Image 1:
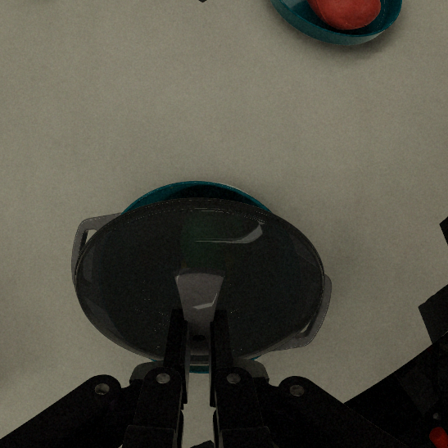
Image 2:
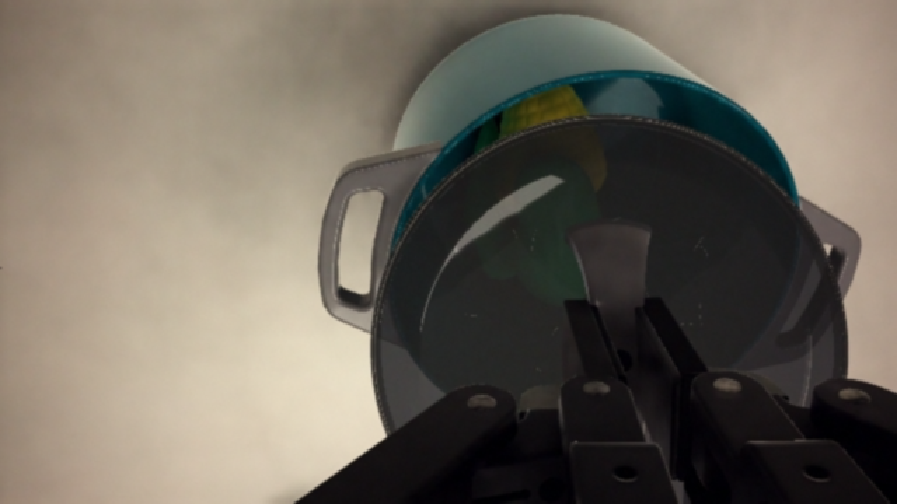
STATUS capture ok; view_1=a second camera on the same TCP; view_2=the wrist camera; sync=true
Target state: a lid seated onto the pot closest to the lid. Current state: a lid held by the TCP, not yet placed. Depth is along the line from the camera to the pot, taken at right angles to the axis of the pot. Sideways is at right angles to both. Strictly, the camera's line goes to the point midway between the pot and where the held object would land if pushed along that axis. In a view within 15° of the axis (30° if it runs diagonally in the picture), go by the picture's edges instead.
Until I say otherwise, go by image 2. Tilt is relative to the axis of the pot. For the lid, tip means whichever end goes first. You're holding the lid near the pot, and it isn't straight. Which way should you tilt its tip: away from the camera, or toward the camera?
toward
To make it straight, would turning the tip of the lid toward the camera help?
Yes
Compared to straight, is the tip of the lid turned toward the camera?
No
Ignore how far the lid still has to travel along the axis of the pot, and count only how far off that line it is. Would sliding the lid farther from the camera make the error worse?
Yes
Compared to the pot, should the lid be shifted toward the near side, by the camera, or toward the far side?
Toward the near side, 1 mm.
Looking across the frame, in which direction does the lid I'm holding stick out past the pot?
To the left.
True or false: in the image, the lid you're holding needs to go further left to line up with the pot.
False
